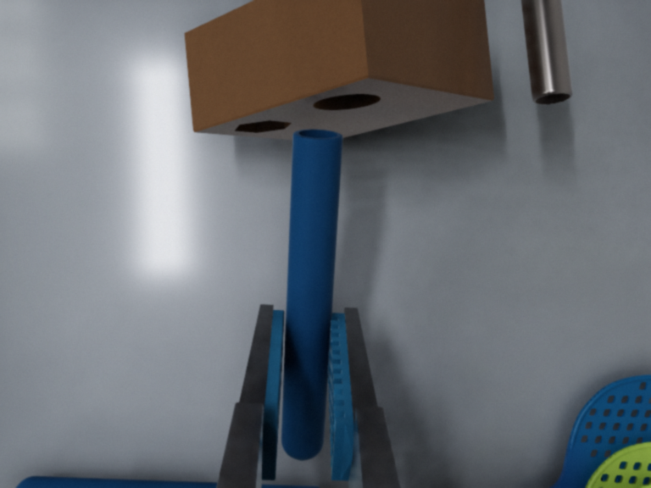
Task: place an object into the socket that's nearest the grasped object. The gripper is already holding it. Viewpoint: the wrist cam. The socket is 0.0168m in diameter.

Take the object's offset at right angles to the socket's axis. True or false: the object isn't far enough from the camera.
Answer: True
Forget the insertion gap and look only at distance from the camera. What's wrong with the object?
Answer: Too close to the camera.
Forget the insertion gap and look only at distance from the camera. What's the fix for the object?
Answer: Move it away from the camera.
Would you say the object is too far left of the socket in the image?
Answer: Yes
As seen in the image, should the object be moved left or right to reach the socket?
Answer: Right
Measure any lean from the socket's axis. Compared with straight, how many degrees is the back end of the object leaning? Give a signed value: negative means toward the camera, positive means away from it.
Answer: +21.7°
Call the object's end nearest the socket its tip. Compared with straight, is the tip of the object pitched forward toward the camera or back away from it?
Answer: The tip is pitched forward toward the camera.
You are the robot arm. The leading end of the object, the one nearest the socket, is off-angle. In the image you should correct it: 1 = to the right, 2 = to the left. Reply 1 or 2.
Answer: 2
